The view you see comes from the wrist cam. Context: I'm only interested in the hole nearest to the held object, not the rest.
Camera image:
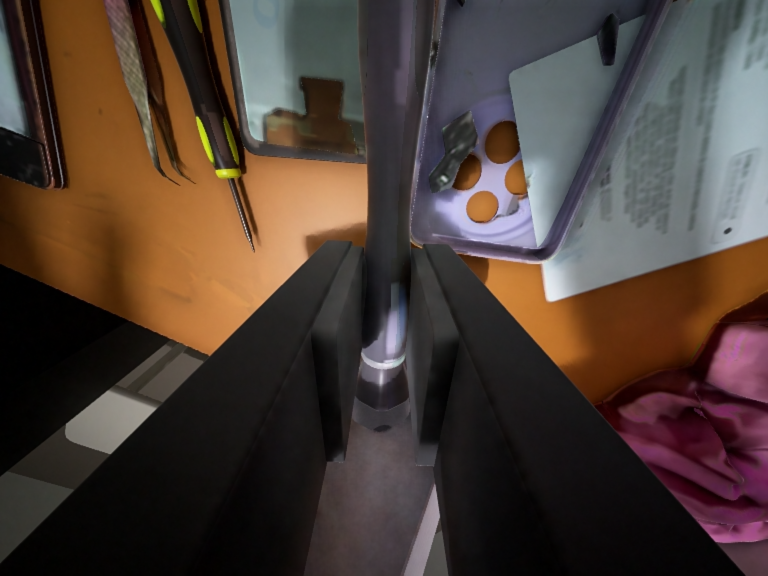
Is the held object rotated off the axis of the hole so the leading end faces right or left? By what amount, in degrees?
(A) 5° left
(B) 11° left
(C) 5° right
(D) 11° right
A
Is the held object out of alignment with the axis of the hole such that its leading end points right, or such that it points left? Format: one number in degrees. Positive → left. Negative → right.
5
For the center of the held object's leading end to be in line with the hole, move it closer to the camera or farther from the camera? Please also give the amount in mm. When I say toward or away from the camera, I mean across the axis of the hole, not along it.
2 mm closer
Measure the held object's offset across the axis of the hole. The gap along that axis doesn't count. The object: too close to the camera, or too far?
Too far
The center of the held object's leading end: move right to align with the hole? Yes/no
no
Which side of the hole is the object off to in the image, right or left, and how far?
Right, 1 mm
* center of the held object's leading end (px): [382, 389]
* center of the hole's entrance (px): [380, 401]
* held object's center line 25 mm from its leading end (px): [384, 324]
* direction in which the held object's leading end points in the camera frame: [-0.03, 0.90, 0.44]
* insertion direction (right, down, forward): [0.05, 0.89, 0.44]
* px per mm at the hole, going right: 3.2
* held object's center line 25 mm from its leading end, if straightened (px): [377, 324]
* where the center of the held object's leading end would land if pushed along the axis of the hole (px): [382, 396]
